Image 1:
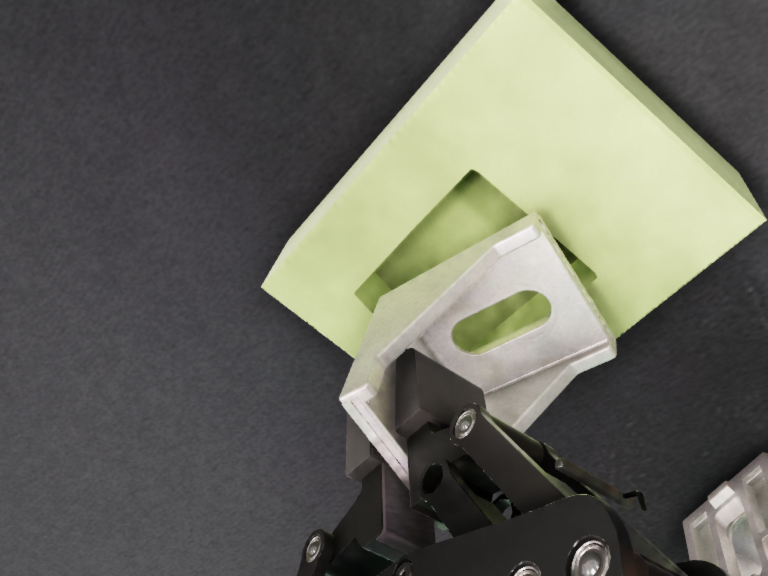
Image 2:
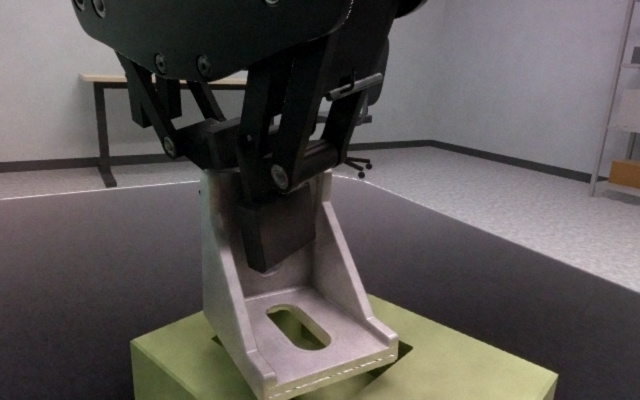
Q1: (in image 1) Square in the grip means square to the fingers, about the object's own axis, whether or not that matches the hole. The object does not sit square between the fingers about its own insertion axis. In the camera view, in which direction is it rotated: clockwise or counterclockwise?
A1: Clockwise

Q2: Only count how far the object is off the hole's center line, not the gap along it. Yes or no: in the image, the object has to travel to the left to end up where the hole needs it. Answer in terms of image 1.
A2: Yes

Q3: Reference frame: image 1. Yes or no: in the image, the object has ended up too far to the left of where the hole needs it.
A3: No

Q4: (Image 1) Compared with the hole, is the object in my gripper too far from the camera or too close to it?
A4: It's too far from the camera.

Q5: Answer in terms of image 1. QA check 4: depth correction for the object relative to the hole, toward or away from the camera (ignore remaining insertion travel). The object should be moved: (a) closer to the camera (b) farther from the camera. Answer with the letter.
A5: a

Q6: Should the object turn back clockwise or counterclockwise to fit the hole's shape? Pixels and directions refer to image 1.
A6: counterclockwise
